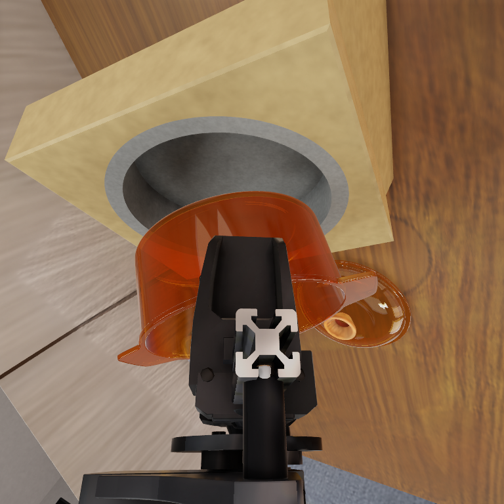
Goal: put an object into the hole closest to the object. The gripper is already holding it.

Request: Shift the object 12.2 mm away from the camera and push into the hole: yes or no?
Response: No. That move goes the wrong way. Swing the object's back end 14.6° left, pivoting on its leading end. Shift the object 12.2 mm toward the camera. Then guide it straight in.
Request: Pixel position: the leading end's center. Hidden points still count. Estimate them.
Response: [228, 243]
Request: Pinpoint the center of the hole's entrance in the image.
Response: [228, 207]
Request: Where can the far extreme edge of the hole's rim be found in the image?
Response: [226, 253]
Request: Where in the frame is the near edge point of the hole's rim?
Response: [231, 132]
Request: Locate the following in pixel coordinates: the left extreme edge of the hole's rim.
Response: [124, 201]
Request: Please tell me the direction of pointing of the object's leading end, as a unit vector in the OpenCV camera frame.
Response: [-0.24, -0.87, 0.44]
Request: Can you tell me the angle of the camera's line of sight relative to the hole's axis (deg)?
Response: 56.0°
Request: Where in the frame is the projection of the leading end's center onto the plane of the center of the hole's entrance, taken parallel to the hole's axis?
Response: [229, 222]
